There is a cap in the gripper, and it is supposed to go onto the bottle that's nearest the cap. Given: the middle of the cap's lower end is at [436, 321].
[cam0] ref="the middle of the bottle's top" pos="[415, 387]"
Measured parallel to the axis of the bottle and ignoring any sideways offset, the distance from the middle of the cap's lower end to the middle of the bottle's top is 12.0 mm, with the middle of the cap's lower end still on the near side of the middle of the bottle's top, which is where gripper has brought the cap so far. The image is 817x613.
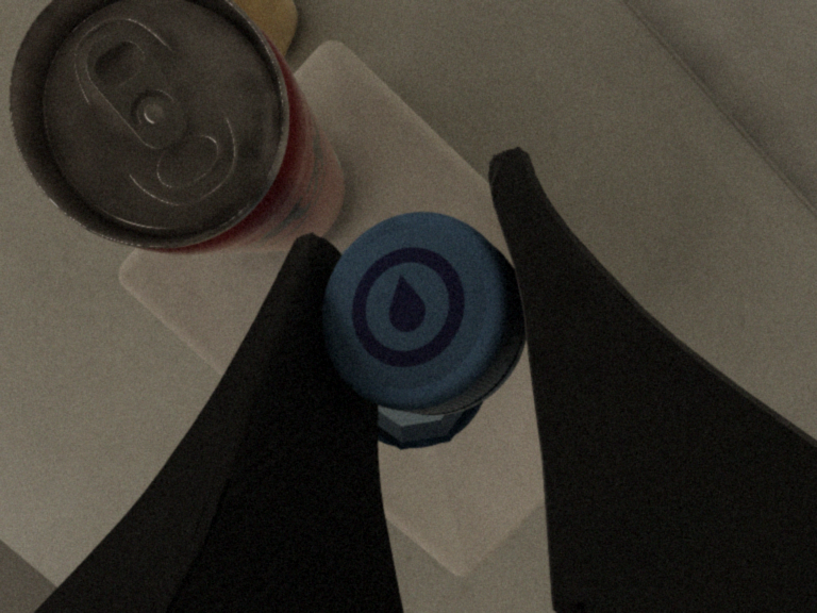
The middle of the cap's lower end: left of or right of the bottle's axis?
Right
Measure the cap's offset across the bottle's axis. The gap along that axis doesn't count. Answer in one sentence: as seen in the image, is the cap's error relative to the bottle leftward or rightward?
Its error is rightward.
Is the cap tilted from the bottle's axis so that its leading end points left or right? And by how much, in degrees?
25° right
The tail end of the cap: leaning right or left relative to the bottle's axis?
Left
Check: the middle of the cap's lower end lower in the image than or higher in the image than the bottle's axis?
Higher
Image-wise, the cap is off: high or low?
High
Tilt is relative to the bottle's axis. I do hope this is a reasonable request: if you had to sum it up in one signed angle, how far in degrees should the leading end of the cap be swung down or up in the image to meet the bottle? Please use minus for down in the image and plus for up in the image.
+17°
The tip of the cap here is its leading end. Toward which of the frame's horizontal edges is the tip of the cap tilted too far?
Toward the bottom edge
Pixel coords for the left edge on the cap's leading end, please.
[355, 329]
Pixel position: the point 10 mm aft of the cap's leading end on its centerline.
[414, 310]
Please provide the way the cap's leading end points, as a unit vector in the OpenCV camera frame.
[0.39, 0.20, 0.90]
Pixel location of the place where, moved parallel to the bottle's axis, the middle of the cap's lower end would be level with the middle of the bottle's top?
[431, 313]
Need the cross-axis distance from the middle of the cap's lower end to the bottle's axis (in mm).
15
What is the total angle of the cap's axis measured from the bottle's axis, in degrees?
31
